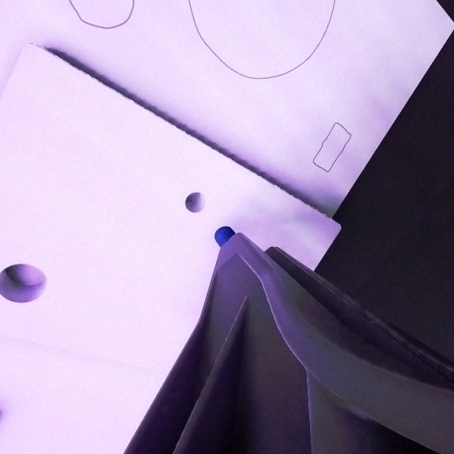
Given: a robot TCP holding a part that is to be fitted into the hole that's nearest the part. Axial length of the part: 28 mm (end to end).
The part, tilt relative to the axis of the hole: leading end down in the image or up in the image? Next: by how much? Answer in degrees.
0.6 degrees up
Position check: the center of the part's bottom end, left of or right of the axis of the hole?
right
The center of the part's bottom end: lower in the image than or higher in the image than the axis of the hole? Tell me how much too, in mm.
8 mm lower
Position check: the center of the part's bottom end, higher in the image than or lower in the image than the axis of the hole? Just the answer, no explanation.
lower
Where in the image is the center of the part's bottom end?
[223, 234]
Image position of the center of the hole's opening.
[196, 202]
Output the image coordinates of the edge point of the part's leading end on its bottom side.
[223, 244]
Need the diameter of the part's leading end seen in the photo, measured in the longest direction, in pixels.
20
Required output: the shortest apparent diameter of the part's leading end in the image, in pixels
17
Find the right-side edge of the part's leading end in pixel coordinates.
[233, 233]
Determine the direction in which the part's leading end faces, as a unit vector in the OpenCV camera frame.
[-0.35, -0.37, 0.86]
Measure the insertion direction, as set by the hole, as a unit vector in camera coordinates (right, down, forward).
[-0.34, -0.36, 0.87]
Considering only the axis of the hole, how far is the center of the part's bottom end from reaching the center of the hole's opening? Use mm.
18 mm
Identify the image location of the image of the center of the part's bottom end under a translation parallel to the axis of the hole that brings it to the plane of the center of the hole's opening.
[211, 218]
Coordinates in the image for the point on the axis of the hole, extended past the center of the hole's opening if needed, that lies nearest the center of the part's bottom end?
[207, 217]
